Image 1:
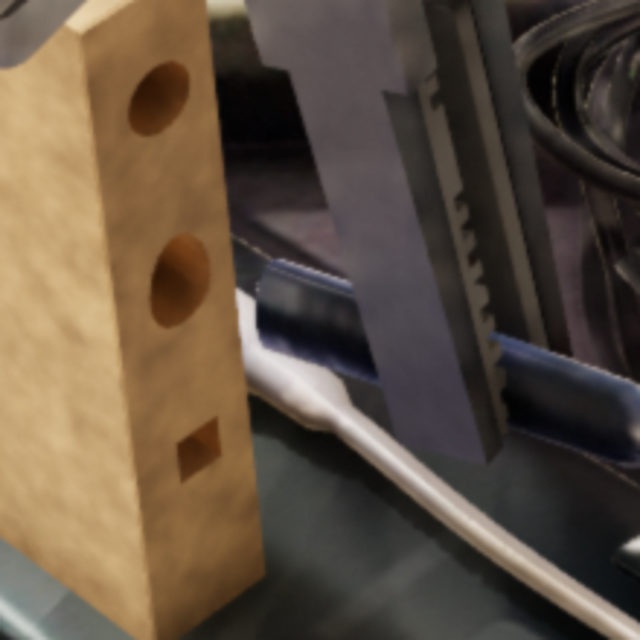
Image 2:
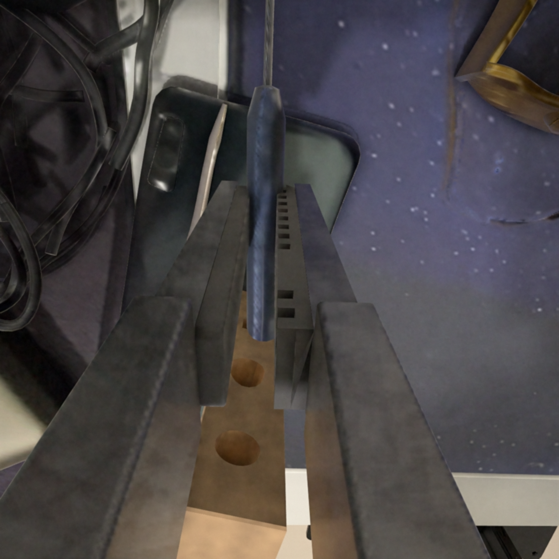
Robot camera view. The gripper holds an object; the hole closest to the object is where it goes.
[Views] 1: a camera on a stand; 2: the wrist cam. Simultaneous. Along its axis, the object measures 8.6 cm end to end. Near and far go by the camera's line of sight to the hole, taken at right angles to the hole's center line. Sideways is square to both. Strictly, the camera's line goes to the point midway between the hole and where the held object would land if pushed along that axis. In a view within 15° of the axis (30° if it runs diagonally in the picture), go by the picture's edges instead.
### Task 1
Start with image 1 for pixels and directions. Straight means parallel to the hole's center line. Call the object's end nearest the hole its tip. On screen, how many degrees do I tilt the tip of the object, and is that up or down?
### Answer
13°, up
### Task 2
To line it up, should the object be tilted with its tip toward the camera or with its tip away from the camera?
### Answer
Tilt it 7° with its tip away from the camera.
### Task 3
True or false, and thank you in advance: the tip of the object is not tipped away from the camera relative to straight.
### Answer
True
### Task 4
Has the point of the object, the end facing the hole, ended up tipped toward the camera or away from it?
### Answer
Toward the camera
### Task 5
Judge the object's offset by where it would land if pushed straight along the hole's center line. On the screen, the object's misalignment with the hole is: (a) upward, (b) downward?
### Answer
(a) upward
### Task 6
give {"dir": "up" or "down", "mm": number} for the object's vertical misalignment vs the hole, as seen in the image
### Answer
{"dir": "up", "mm": 4}
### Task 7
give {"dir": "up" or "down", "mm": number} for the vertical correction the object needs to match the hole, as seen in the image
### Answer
{"dir": "down", "mm": 4}
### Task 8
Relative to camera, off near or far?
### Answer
Near
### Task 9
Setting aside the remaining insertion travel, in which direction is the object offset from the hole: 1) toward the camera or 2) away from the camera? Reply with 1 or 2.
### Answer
1
